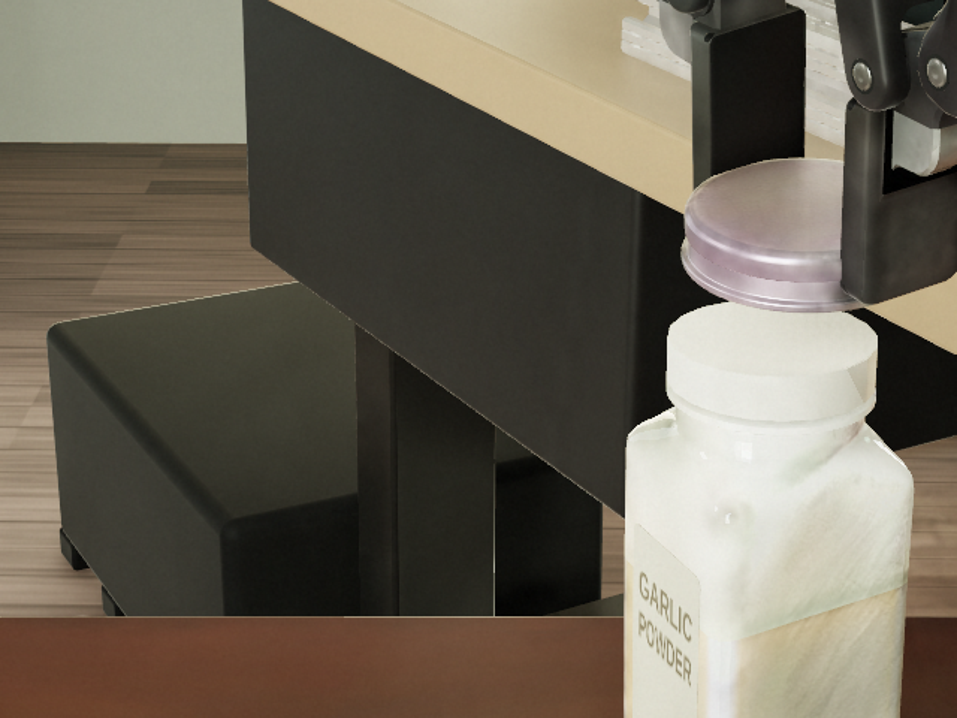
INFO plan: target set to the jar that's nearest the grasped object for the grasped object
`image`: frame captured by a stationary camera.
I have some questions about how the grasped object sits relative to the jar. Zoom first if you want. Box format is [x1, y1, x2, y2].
[467, 80, 957, 570]
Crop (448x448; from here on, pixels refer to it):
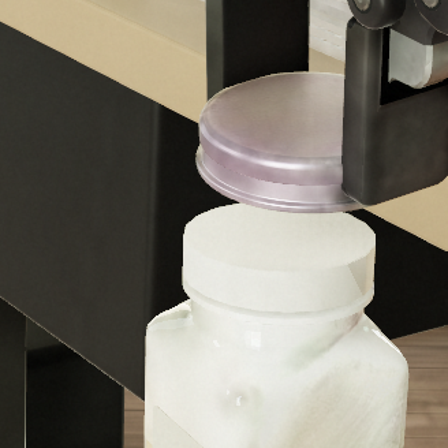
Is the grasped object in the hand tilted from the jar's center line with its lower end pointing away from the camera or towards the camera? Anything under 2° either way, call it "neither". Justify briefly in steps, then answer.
If it were straight, the grasped object would be seen about 70° from end-on
It's seen about 64° from end-on
Its back end leans 70 - 64 = 6° towards the camera, so its lower end points away from the camera
So: Away
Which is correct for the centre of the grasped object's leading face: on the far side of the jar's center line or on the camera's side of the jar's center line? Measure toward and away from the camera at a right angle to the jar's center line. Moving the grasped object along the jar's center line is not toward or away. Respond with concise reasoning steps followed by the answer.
Lower end at x=308, y=163, jar at x=279, y=234
Gap along the axis ≈ 16.6 mm
Pushed straight on, it lands at x=305, y=241
Its miss has a component of 5.8 px towards the camera
Scale that way ≈ 1.84 px/mm
Offset = 5.8 / 1.84 = 3.2 mm
So: Camera's side
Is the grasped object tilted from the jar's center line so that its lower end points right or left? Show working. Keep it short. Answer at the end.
Lower end at x=308, y=163
10 mm back along its center line: x=308, y=117
If it were straight, that would be at x=310, y=115
The difference has a component of 1.8 px left
At about 5.16 px/mm, that's 1.8 / 5.16 = 0.3 mm
Its back end leans asin(0.3 / 10) = 2° that way, so its lower end points right
So: Right
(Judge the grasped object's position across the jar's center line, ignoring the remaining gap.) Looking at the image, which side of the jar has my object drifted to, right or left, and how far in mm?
Right, 5.2 mm
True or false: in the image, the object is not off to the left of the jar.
True
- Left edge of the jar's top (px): x=183, y=230
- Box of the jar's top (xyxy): [184, 200, 376, 271]
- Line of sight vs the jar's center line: 68°
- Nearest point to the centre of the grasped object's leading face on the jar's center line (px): x=282, y=157
